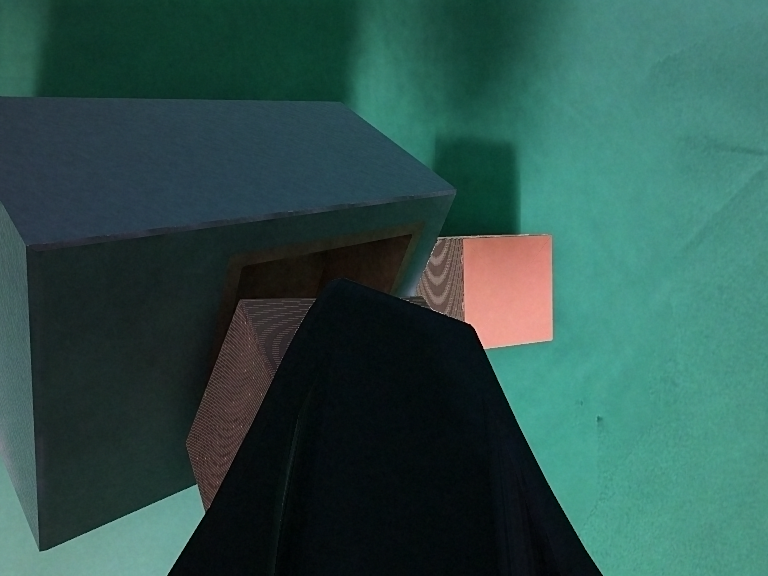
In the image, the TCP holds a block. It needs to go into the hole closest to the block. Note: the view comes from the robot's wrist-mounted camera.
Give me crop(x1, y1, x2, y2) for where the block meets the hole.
crop(110, 106, 580, 576)
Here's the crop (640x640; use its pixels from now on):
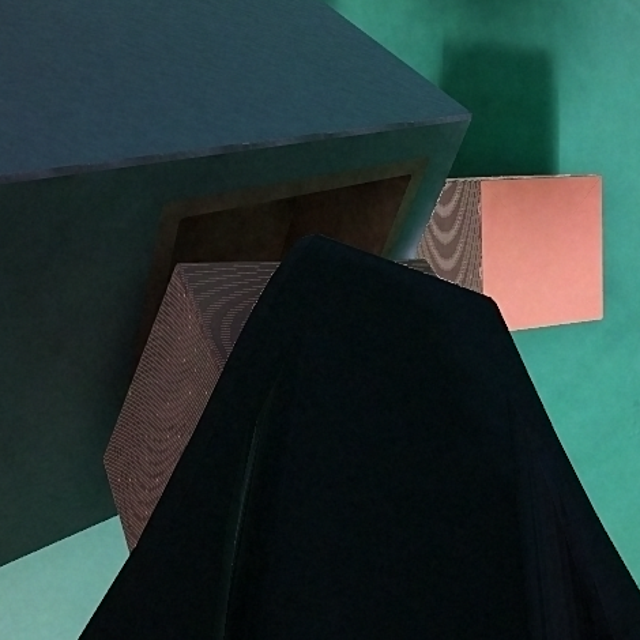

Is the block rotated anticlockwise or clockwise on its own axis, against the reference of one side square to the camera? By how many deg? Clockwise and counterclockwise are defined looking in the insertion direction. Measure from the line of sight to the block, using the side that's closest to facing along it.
34° clockwise

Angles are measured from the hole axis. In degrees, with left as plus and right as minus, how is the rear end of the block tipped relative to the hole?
+12°

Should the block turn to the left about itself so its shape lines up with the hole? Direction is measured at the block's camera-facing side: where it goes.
Yes

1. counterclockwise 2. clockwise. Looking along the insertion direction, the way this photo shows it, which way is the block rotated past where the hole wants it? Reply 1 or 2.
2

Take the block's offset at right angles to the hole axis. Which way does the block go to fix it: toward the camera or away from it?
Away from the camera, 4 mm.
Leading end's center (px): [264, 357]
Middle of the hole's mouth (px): [275, 306]
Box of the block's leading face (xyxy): [101, 257, 427, 458]
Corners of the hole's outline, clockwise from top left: [179, 218], [412, 173], [338, 364], [133, 442]
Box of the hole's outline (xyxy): [133, 173, 412, 442]
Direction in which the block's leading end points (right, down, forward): [-0.43, -0.69, 0.58]
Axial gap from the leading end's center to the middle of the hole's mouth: 7 mm
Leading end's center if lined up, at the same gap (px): [308, 343]
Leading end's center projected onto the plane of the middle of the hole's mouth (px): [231, 318]
